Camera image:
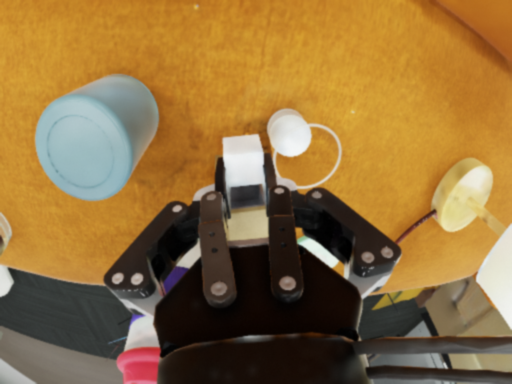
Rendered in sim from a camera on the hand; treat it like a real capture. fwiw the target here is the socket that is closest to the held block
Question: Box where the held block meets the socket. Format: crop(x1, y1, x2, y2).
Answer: crop(180, 120, 310, 250)
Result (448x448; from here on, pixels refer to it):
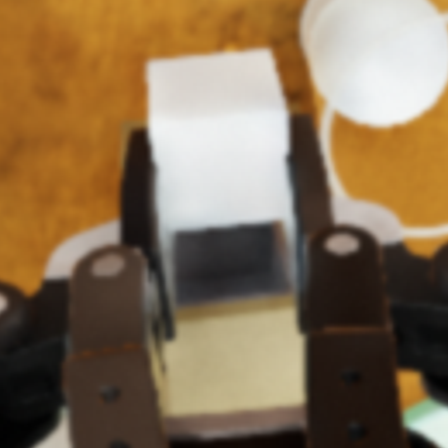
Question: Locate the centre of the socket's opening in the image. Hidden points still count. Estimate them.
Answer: (221, 260)
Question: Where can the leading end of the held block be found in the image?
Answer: (222, 189)
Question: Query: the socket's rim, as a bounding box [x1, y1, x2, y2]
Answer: [158, 221, 289, 305]
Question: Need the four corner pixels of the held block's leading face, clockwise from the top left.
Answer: (160, 162), (274, 149), (291, 220), (163, 233)
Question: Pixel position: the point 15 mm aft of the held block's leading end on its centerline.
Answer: (216, 126)
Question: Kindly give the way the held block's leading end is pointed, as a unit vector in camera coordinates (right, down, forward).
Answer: [0.04, 0.77, 0.64]
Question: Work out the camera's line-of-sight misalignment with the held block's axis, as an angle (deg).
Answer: 54°
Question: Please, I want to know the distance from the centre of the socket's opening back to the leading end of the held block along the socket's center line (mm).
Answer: 20.2 mm
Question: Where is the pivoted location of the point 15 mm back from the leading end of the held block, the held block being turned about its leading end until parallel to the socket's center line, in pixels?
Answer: (216, 123)
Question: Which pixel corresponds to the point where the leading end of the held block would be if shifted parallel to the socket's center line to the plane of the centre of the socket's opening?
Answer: (229, 270)
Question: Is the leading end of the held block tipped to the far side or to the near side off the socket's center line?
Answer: Far side
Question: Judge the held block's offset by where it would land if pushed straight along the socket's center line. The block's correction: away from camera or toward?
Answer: Away from the camera.
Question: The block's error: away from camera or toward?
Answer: Toward the camera.
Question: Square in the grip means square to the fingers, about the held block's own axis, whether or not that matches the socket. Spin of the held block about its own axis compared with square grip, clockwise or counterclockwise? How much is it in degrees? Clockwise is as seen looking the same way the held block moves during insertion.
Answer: Counterclockwise, 2°
